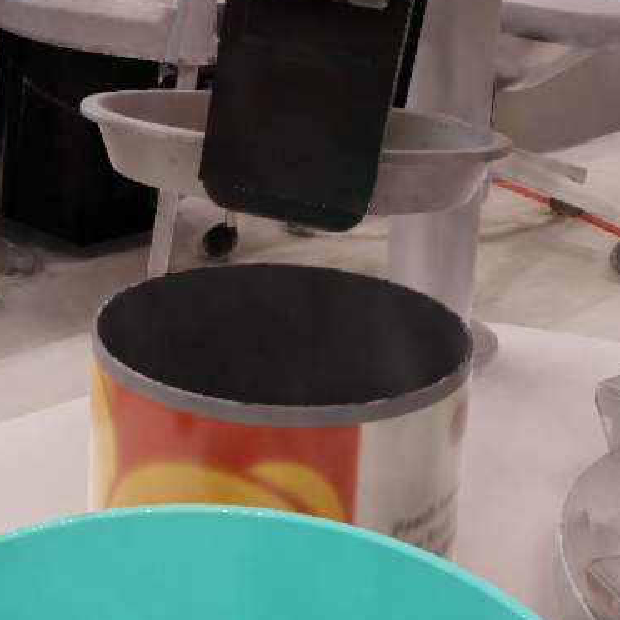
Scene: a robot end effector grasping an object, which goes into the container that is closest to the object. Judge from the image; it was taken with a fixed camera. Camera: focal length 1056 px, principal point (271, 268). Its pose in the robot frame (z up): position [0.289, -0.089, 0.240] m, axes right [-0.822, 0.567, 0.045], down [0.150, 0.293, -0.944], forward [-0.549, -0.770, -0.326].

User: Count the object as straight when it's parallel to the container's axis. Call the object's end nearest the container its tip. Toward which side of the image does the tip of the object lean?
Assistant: Left
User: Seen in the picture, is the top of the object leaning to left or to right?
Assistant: right
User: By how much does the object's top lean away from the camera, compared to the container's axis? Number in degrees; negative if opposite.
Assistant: 4.5
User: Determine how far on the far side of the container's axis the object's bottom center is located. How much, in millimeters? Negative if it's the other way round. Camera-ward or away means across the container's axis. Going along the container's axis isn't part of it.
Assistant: -1
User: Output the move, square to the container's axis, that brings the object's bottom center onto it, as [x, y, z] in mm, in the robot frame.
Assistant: [-0.3, -0.5, 0.0]
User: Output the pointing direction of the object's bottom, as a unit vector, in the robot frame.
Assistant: [0.08, 0.04, -1.00]
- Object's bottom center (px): (291, 176)
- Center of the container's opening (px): (283, 323)
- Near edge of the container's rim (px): (278, 406)
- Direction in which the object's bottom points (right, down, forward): [-0.09, 0.96, 0.25]
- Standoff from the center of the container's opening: 25 mm
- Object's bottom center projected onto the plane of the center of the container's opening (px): (283, 325)
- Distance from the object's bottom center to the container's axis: 1 mm
